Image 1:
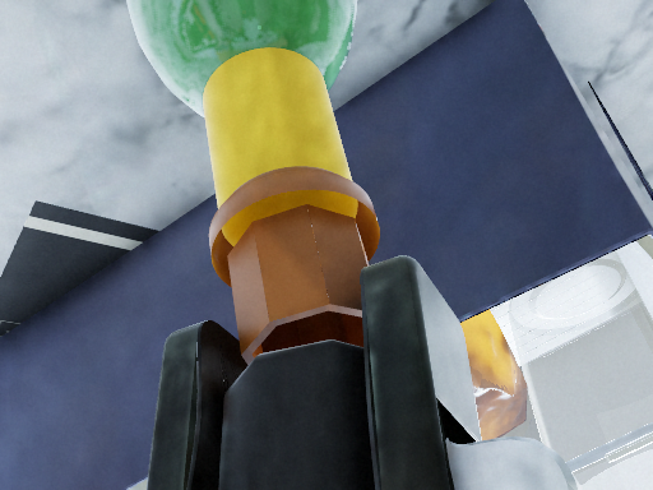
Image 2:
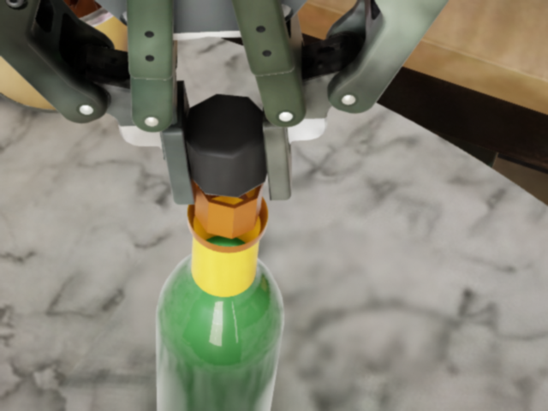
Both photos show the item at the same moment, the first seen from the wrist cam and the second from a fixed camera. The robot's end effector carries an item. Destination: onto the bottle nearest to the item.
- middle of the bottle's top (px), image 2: (230, 180)
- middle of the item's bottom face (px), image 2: (229, 168)
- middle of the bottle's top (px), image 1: (318, 349)
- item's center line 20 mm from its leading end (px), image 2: (224, 125)
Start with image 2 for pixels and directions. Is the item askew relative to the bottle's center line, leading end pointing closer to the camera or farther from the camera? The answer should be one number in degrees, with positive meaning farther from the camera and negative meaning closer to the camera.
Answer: -4
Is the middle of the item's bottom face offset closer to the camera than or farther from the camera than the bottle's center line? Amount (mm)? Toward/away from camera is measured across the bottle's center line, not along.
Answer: farther, 0.3 mm
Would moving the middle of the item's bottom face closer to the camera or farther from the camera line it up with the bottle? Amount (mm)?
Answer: closer, 0.3 mm
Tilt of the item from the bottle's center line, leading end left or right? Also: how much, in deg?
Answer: right, 7 degrees
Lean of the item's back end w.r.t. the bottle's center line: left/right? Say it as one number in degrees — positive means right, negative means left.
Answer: -7
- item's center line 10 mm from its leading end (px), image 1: (325, 455)
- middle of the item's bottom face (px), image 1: (322, 387)
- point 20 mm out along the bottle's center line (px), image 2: (232, 142)
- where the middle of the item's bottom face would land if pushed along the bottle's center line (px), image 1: (314, 349)
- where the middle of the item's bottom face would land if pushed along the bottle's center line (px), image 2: (229, 179)
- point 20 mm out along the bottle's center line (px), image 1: (346, 481)
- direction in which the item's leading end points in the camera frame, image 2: [0.06, 0.62, 0.78]
